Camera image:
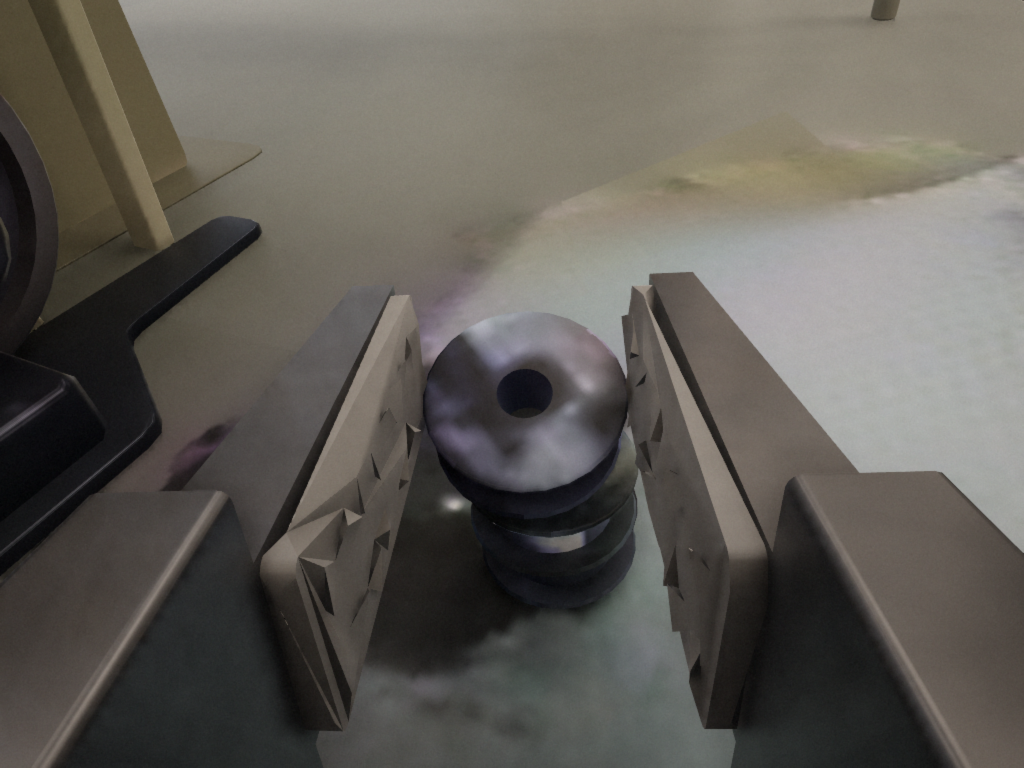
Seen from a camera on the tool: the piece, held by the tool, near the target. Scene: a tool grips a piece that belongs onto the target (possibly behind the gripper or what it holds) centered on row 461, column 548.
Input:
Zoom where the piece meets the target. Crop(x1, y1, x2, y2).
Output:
crop(360, 230, 770, 640)
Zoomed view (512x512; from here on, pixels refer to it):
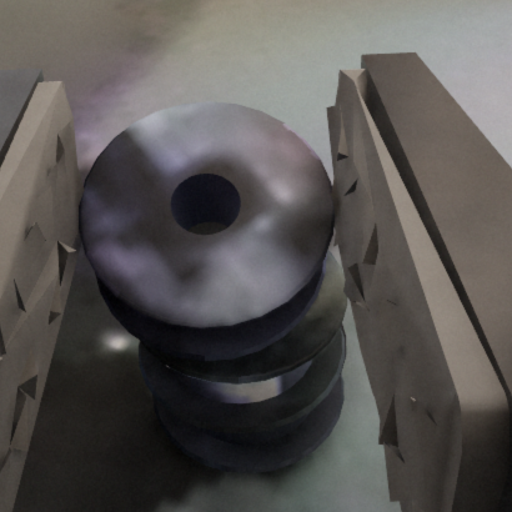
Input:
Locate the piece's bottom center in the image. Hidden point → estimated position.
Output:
[209, 249]
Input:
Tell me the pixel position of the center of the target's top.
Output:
[235, 288]
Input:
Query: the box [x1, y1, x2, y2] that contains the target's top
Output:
[127, 213, 347, 380]
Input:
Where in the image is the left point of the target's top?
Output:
[125, 298]
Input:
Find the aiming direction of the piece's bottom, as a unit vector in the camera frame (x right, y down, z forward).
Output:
[0.06, 0.50, 0.86]
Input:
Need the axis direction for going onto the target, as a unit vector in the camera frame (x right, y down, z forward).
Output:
[0.09, 0.75, 0.66]
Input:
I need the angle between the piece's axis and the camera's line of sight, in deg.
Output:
26
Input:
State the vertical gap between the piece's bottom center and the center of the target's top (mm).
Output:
6
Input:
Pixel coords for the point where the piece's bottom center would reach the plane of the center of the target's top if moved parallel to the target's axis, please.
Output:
[214, 293]
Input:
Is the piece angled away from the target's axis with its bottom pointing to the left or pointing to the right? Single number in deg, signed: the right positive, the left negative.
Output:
-1
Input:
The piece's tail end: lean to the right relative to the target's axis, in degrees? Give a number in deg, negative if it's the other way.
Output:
1
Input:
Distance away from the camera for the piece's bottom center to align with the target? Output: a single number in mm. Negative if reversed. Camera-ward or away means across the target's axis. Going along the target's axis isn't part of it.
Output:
0
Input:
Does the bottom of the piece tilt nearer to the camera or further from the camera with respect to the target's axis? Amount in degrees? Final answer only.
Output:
19° further
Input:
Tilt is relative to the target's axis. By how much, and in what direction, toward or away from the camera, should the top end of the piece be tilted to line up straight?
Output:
19° away from the camera
